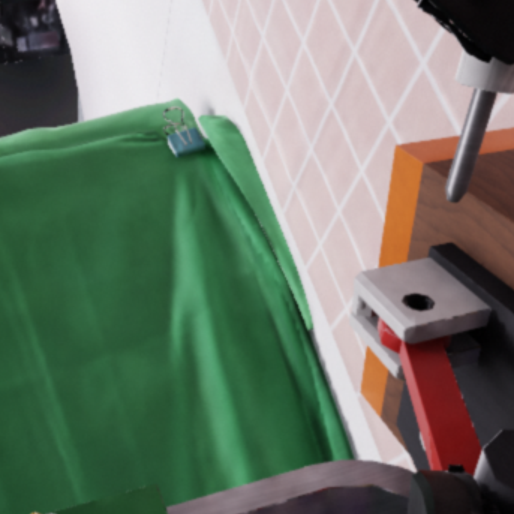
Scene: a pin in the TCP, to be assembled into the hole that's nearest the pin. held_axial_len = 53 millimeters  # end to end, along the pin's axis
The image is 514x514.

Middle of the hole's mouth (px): [418, 302]
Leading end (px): [452, 201]
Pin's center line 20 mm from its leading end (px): [478, 115]
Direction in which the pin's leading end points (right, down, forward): [-0.14, 0.88, 0.46]
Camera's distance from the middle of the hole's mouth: 18.6 cm
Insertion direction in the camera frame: [0.00, 0.82, 0.57]
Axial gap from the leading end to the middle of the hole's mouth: 29.2 mm
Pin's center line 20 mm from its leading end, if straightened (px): [469, 117]
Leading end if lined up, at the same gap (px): [437, 199]
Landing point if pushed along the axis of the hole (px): [431, 304]

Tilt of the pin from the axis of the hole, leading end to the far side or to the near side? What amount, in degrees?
10° to the near side

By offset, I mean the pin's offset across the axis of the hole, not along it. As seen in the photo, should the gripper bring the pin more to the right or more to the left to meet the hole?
It should bring it more to the left.

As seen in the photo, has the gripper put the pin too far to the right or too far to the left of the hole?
It has put it too far to the right.

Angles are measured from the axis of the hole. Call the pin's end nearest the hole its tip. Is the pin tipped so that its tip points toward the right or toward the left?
Its tip points toward the left.

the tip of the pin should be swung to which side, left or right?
right
